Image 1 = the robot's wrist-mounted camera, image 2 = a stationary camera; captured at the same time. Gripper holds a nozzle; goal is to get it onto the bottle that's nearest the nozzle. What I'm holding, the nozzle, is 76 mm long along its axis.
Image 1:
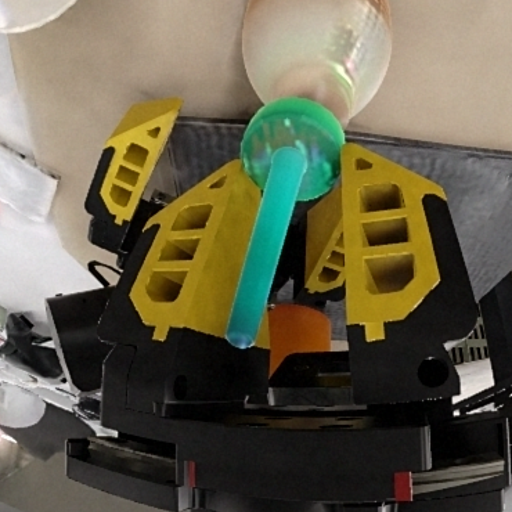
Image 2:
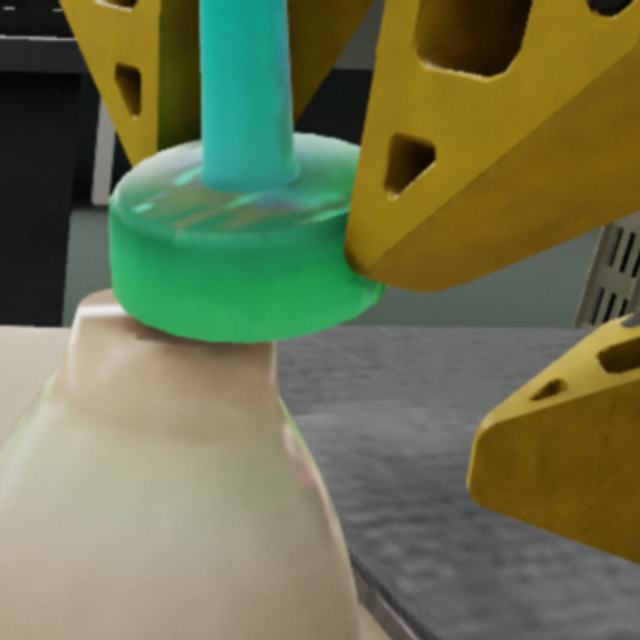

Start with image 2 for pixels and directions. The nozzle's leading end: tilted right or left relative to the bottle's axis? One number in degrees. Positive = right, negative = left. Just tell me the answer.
8
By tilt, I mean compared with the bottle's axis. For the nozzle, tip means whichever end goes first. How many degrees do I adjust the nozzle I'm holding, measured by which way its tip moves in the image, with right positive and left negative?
-8°
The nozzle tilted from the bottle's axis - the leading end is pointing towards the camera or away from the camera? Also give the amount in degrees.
away, 11°
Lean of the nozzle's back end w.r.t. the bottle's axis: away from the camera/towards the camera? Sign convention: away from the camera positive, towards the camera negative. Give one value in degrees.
-11
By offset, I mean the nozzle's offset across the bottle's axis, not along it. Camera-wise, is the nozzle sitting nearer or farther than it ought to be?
nearer
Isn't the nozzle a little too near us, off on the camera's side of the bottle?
Yes
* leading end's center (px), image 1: (296, 141)
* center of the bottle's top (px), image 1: (312, 116)
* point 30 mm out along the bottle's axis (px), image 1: (308, 184)
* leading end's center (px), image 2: (247, 280)
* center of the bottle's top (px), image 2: (175, 314)
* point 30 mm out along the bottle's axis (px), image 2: (209, 51)
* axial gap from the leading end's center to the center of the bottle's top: 6 mm
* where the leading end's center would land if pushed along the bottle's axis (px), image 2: (240, 325)
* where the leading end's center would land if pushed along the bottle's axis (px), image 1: (297, 130)
